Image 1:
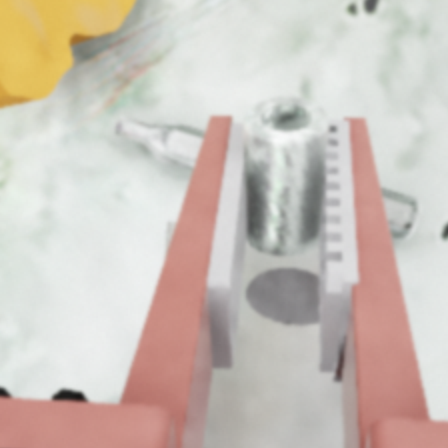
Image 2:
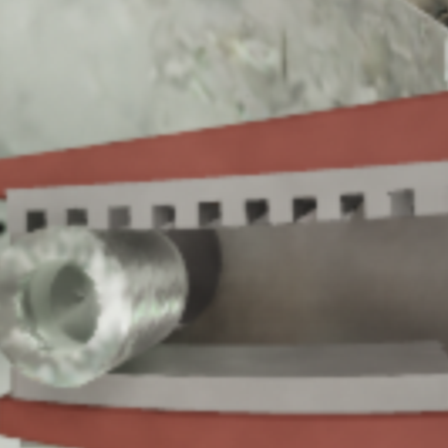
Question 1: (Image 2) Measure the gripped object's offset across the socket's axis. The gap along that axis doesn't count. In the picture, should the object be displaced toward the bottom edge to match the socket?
No

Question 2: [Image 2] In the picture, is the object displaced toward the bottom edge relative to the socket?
Yes

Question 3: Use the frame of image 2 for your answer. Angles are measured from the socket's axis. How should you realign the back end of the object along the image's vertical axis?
Tilt it up

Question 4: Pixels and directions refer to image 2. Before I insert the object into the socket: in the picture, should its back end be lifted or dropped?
Lifted

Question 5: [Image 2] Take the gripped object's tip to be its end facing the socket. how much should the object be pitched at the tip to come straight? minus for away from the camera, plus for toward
+8°

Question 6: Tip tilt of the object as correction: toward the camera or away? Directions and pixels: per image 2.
As correction, the tip should be tilted 8° toward the camera.

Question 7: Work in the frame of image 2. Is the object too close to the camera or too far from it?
Too close
